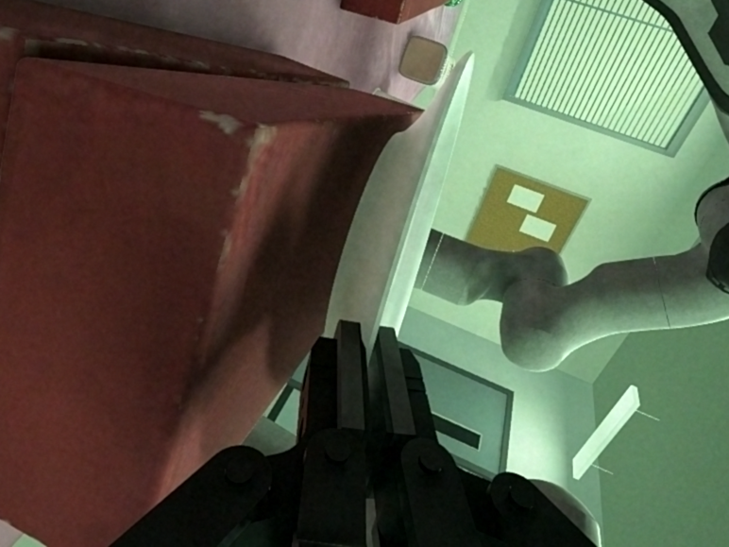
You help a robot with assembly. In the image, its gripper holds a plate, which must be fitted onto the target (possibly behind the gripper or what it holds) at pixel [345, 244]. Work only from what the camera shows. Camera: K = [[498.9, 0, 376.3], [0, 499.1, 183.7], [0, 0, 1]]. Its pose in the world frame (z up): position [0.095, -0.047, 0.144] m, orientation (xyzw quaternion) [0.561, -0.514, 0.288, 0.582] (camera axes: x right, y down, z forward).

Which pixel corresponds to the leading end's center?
(367, 241)
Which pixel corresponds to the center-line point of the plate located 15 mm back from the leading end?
(400, 251)
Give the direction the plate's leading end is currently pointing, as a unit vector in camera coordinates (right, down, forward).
[-0.95, -0.28, 0.16]
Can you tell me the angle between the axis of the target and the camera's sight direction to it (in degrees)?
80
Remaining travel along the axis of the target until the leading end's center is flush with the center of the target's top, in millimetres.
8.3 mm
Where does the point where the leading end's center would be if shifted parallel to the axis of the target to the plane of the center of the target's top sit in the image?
(350, 234)
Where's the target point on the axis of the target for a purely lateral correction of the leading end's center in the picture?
(363, 252)
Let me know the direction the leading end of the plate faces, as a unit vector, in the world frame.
[-0.08, 0.02, -1.00]
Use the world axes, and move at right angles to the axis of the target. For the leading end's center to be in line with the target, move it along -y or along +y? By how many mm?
2.0 mm +y
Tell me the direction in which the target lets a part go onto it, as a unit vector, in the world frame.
[0.00, 0.00, -1.00]
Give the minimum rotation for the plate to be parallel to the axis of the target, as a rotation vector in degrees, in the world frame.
[-1, -4, 0]
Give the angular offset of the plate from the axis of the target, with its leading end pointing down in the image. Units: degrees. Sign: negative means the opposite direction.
4
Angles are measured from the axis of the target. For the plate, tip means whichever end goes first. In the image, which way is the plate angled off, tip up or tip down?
Tip down
